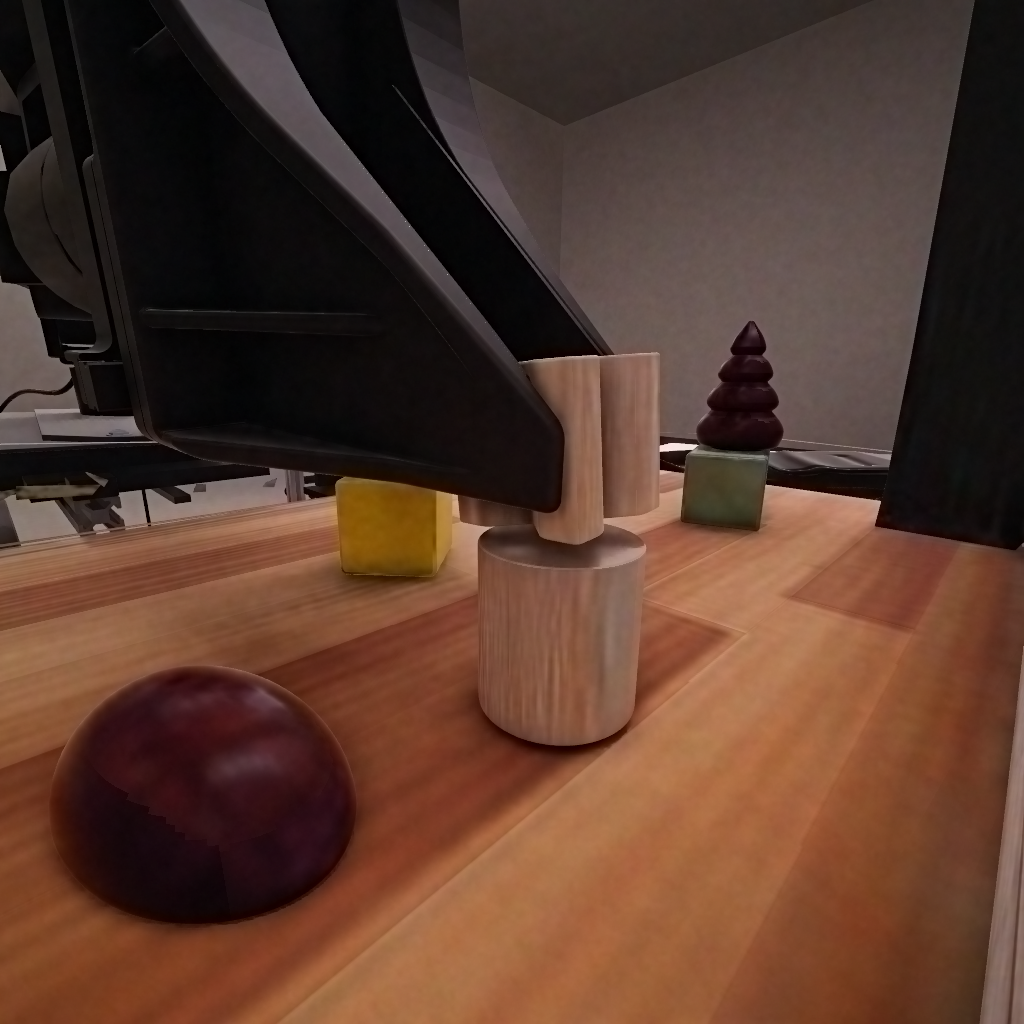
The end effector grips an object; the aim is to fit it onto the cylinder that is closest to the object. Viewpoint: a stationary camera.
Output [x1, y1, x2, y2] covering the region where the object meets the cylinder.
[410, 280, 770, 640]
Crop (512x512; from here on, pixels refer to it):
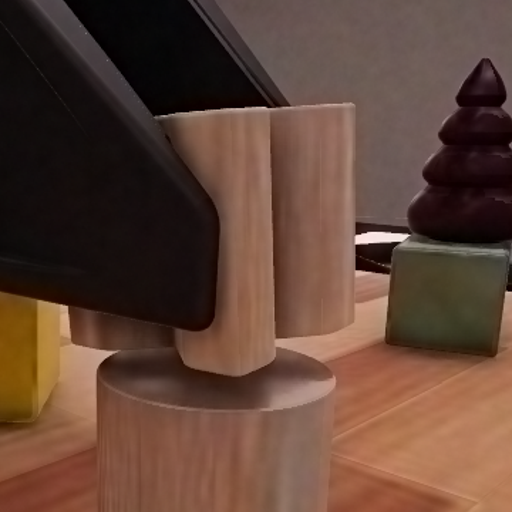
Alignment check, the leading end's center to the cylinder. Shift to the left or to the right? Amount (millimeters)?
Right, 0.3 mm
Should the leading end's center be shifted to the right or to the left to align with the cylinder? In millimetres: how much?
Right, 0.3 mm
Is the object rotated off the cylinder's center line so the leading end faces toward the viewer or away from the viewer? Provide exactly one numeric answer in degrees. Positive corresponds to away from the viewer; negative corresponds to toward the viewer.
1
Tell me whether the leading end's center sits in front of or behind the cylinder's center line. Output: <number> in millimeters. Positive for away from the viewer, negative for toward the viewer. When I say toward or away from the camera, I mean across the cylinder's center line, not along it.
0.4
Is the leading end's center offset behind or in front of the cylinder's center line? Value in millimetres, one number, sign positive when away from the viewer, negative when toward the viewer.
0.4
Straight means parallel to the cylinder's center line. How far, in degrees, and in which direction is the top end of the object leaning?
4° to the left
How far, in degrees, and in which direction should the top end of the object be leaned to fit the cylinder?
4° to the right
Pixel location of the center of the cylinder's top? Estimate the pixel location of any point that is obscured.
[214, 368]
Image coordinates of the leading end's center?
[213, 333]
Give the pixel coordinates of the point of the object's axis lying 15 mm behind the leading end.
[207, 205]
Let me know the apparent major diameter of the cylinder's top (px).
241 px
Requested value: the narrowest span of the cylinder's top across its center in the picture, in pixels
71 px
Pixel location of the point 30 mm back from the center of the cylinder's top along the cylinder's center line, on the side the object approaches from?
[223, 106]
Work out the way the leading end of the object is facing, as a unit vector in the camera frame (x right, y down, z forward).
[0.07, 0.96, 0.25]
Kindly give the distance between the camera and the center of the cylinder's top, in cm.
9.0 cm
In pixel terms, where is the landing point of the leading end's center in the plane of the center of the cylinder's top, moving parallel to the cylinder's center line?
[212, 367]
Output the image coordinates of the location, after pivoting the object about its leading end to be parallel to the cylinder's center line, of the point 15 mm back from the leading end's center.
[217, 205]
